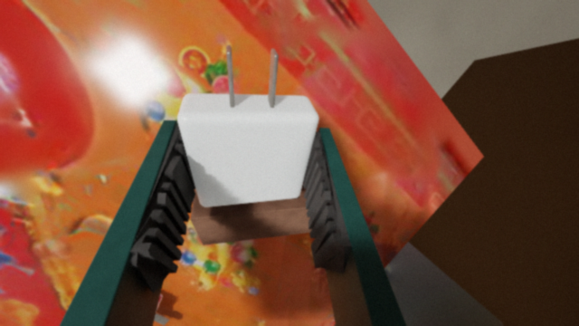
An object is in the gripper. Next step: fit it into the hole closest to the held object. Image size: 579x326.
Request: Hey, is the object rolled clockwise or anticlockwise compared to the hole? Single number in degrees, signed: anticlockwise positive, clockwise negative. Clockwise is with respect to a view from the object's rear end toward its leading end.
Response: 2

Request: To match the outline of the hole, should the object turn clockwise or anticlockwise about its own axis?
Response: Clockwise

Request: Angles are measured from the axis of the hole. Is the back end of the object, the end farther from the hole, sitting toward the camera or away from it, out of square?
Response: Away from it

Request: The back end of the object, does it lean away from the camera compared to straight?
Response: Yes

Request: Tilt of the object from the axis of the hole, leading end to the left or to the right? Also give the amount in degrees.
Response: 1° left

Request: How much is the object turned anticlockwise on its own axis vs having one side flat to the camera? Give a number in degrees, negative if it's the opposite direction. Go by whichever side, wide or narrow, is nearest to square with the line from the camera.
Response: 5

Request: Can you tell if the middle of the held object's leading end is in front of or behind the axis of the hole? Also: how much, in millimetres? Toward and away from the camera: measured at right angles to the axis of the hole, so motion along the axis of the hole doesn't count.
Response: 8.2 mm in front

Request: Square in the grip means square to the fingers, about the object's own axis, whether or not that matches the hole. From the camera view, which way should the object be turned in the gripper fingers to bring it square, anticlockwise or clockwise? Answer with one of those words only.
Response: clockwise

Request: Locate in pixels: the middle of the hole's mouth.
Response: (257, 187)

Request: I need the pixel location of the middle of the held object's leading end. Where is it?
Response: (251, 191)

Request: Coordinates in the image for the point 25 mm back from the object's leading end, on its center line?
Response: (251, 150)

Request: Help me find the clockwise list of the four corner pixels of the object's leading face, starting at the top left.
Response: (204, 182), (292, 176), (299, 199), (201, 209)

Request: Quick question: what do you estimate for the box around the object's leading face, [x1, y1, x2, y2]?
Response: [201, 176, 299, 209]

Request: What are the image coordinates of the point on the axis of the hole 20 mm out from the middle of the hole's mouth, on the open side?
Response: (257, 162)

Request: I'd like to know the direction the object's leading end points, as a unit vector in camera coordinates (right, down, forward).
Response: [-0.12, 0.73, 0.67]

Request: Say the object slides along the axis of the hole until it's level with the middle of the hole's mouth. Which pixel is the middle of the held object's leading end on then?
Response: (251, 201)
